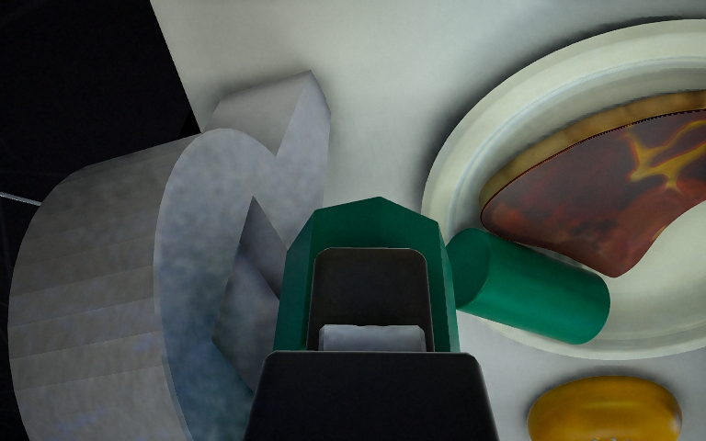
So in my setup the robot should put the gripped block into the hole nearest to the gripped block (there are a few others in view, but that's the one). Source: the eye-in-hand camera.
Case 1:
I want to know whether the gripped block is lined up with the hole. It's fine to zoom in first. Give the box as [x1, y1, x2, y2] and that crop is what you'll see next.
[170, 21, 590, 441]
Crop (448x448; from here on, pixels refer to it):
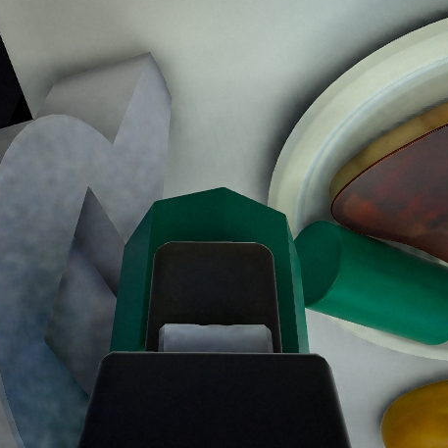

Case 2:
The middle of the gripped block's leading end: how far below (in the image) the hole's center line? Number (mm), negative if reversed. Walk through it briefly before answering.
Leading end at (127, 334), hole at (111, 315)
Gap along the axis ≈ 3.1 mm
Pushed straight in, it lands at (114, 337)
Its miss has a component of 21.6 px toward the bottom of the picture
Scale that way ≈ 4.63 px/mm
Offset = 21.6 / 4.63 = 4.7 mm
Answer: 4.7

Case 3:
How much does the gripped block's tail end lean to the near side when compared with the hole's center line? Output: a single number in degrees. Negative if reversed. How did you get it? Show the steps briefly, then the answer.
If it were straight, the gripped block would be seen about 65° from end-on
It's seen about 71° from end-on
Its tail end leans 71 - 65 = 6° to the far side, so its leading end points to the near side
Answer: -6

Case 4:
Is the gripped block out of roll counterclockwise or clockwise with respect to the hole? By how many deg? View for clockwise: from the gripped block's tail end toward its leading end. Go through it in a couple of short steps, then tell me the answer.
Across its leading end, its midline runs from (117, 415) to (135, 268)
Matched to the hole, that would run from (117, 415) to (135, 267)
So it's rolled about 1° clockwise
Answer: Clockwise, 1°
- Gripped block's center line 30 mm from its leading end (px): (263, 311)
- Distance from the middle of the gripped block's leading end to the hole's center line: 4.7 mm
